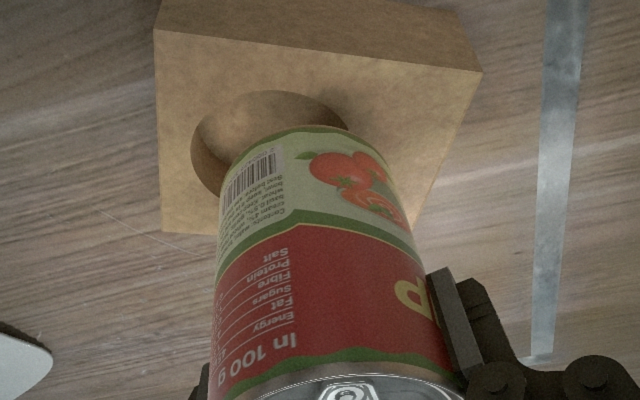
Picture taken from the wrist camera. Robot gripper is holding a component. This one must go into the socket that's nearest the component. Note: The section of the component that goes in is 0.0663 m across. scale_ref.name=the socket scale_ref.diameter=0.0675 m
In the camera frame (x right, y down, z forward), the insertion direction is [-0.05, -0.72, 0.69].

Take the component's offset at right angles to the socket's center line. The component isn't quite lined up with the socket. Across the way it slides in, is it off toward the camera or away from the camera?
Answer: toward
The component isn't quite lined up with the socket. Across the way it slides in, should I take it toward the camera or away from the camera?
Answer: away
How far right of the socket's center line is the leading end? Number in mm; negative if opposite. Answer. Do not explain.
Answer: 13.3
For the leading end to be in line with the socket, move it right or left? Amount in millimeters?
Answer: Left, 13.3 mm
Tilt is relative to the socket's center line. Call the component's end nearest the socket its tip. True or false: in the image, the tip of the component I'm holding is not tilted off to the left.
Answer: False
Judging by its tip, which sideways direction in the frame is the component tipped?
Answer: Left
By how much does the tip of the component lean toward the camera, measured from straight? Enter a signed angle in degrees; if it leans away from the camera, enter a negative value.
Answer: -7°
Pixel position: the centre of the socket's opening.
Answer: (273, 158)
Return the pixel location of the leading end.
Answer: (307, 194)
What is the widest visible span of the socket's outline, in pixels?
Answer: 164 px
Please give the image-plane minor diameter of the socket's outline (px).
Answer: 123 px
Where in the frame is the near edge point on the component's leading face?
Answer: (307, 122)
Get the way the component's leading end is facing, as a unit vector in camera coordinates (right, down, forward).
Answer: [-0.10, -0.63, 0.77]
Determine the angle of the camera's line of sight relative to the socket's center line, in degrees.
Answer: 42°
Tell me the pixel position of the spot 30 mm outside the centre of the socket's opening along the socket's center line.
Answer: (272, 211)
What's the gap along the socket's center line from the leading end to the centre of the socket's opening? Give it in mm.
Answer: 22.1 mm
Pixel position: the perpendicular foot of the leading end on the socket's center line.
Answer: (273, 196)
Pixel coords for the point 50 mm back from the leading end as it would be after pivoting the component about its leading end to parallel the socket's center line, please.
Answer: (312, 303)
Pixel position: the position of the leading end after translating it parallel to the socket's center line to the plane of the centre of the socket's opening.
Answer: (305, 156)
